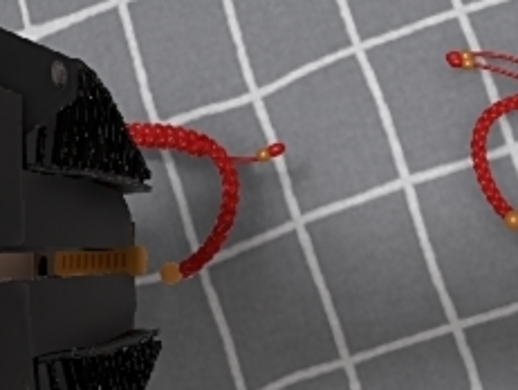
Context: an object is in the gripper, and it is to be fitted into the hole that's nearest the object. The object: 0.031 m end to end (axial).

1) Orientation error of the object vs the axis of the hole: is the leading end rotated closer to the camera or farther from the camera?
Farther
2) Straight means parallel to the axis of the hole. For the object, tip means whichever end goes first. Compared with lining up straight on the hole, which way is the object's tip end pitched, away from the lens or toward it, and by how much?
Away from the lens, 20°
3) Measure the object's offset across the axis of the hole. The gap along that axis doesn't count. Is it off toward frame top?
Yes
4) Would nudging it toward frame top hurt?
Yes
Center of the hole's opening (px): (43, 271)
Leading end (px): (57, 262)
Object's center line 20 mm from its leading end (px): (112, 261)
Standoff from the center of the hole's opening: 4 mm
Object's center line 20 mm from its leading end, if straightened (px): (126, 261)
